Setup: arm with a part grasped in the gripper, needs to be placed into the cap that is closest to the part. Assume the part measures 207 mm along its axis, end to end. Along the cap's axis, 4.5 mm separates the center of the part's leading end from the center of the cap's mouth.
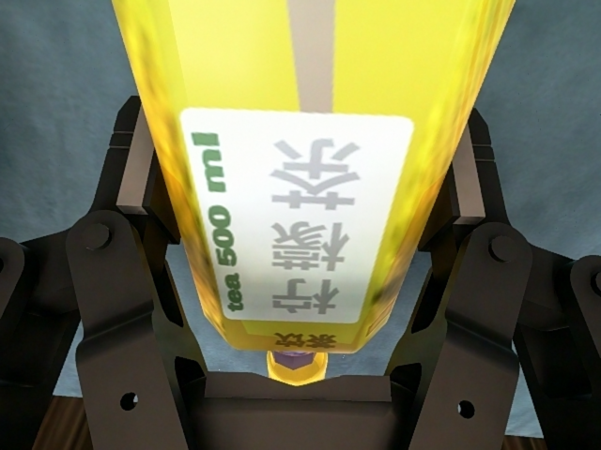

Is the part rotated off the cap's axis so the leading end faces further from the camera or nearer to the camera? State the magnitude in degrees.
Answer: further, 2°
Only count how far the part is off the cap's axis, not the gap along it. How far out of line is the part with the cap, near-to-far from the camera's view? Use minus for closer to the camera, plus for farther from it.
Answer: +2.4 mm
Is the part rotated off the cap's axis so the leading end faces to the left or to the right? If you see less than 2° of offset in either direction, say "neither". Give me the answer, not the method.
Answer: neither
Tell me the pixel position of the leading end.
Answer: (294, 345)
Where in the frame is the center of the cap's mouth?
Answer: (297, 354)
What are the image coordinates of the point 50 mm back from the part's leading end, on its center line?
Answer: (296, 285)
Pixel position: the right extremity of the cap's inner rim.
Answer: (324, 355)
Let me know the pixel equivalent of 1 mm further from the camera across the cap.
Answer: 1.9
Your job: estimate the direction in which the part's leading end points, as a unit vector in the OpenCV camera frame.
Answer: [-0.03, 0.69, 0.72]
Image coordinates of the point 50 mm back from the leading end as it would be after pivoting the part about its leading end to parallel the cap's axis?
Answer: (295, 281)
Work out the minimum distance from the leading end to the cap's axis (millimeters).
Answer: 3.0 mm
